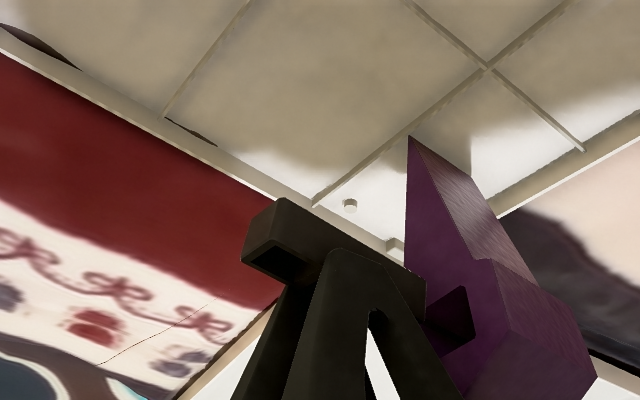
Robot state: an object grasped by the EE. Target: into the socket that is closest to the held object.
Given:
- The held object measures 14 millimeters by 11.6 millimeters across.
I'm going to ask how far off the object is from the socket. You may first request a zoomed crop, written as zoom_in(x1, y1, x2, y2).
zoom_in(220, 40, 580, 400)
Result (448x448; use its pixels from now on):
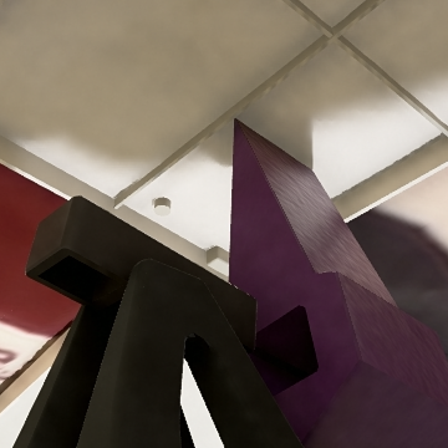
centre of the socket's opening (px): [276, 355]
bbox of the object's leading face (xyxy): [206, 297, 260, 370]
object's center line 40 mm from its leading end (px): [68, 242]
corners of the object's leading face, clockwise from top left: [211, 318], [260, 297], [258, 351], [206, 370]

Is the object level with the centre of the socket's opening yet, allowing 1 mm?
no
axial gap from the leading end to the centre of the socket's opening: 9 mm
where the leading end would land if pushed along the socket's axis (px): [266, 350]
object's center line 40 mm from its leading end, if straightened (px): [65, 248]

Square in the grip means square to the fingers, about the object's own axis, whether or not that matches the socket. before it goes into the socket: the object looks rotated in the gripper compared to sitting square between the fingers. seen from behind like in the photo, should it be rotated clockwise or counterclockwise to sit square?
counterclockwise

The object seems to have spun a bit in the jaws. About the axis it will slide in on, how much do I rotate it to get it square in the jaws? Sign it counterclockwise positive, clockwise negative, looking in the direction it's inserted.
8.1°

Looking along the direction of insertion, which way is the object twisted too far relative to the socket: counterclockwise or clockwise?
clockwise

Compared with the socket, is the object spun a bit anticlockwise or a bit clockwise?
clockwise

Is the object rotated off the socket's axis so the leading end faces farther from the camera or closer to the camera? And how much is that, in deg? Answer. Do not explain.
closer, 0.4°

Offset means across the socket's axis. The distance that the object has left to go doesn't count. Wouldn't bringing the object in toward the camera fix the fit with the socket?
Yes

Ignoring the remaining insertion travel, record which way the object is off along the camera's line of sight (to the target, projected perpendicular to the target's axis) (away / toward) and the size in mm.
Away, 3 mm
